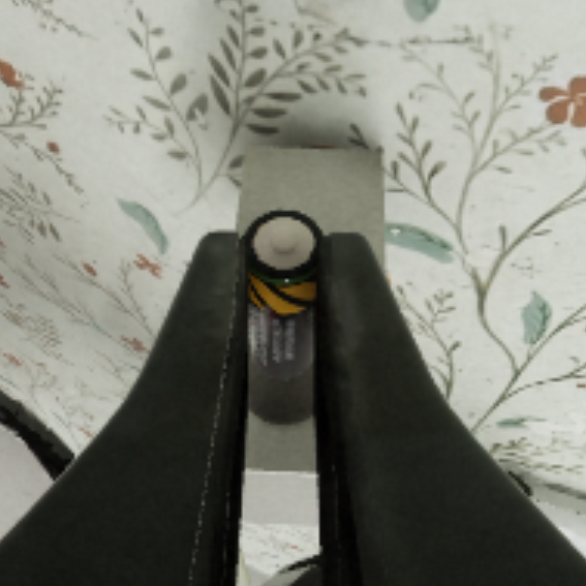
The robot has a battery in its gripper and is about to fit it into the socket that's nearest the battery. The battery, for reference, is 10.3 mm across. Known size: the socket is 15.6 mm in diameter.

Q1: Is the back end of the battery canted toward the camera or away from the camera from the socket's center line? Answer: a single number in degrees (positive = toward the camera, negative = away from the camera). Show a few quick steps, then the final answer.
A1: If it were straight, the battery would be seen about 25° from end-on
It's seen about 19° from end-on
Its back end leans 25 - 19 = 6° toward the camera, so its leading end points away from the camera
So: 6
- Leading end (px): [282, 352]
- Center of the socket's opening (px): [283, 387]
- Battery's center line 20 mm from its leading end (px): [283, 310]
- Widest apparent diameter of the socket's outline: 87 px
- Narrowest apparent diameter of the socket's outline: 74 px
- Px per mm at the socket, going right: 5.6
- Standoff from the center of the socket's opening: 15.8 mm
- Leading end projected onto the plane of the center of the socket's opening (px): [281, 386]
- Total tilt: 6°
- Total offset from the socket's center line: 0.4 mm
